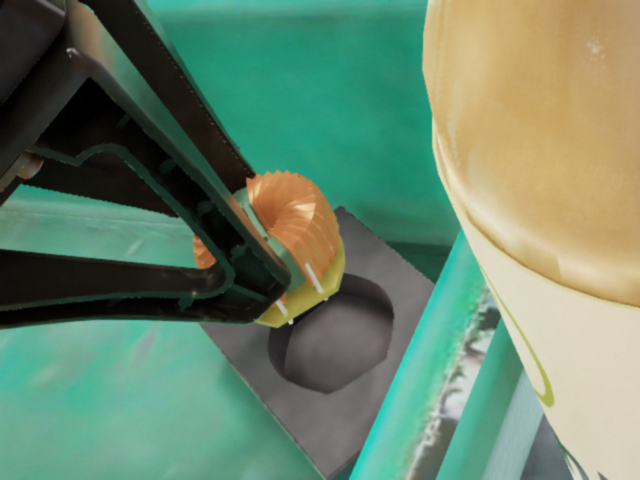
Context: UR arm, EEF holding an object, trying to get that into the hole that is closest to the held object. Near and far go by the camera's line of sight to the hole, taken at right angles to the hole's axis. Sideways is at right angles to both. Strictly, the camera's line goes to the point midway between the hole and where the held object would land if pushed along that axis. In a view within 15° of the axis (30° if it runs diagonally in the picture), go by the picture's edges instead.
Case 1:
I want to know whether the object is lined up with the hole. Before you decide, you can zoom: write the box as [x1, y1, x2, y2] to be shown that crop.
[230, 180, 490, 440]
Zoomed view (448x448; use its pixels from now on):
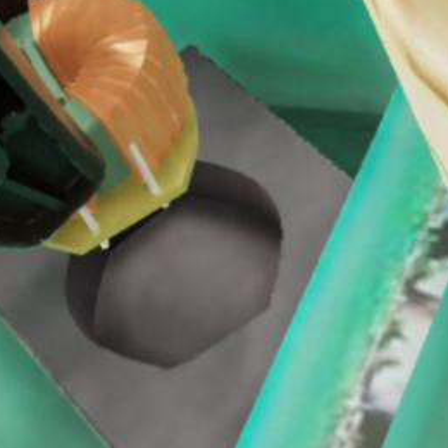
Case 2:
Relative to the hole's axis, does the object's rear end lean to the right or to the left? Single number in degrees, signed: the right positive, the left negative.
-0.3
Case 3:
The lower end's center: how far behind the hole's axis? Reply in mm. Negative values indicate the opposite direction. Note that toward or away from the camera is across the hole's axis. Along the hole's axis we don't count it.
2
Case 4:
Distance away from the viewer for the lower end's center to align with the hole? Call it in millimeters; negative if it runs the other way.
-2
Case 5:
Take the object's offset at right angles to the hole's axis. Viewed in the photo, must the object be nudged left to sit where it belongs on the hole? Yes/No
No
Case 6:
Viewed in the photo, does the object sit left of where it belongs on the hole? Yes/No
Yes
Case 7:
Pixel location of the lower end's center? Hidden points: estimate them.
(89, 145)
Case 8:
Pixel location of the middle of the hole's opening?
(171, 257)
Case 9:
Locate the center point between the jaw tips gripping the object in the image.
(40, 113)
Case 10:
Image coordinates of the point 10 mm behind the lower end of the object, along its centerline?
(57, 94)
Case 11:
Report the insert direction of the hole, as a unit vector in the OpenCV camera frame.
[0.38, 0.65, 0.66]
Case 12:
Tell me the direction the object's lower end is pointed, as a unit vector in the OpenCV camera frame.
[0.38, 0.64, 0.66]
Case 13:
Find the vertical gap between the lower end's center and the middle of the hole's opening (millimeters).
23
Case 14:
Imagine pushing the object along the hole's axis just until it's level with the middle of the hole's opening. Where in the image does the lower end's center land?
(158, 253)
